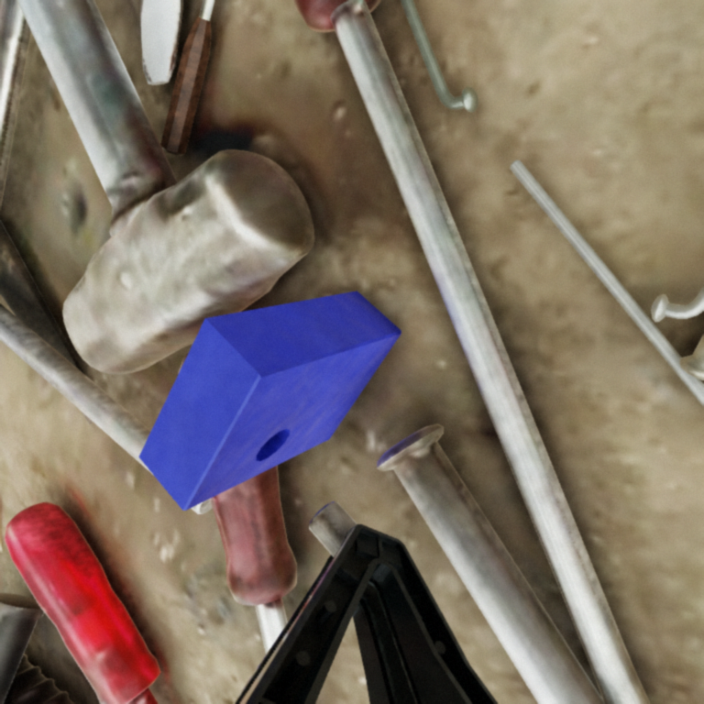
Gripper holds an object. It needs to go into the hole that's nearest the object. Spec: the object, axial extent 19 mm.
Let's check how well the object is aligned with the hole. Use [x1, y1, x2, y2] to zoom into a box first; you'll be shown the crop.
[210, 380, 370, 540]
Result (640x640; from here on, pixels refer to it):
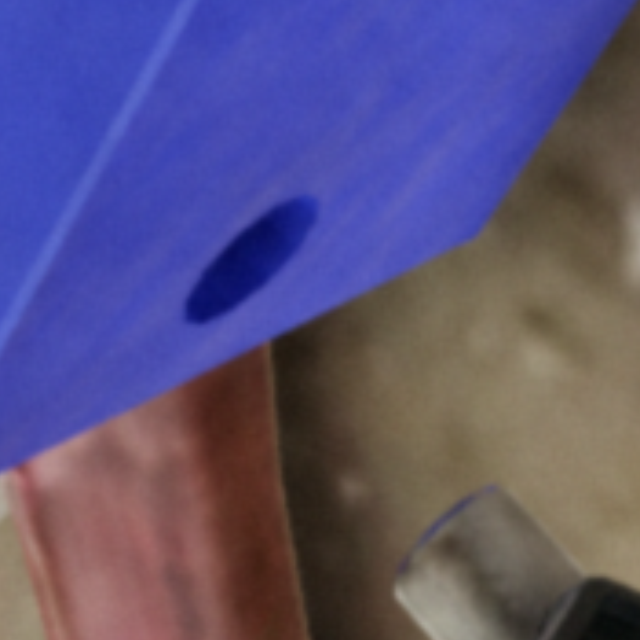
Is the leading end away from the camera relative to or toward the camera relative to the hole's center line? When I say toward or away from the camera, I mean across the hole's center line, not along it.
Away
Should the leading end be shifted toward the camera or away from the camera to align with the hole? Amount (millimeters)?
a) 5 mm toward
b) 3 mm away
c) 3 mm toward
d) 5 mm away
c
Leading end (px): [447, 534]
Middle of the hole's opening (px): [252, 259]
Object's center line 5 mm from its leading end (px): [497, 592]
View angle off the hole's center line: 72°
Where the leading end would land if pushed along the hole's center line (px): [229, 296]
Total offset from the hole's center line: 4 mm
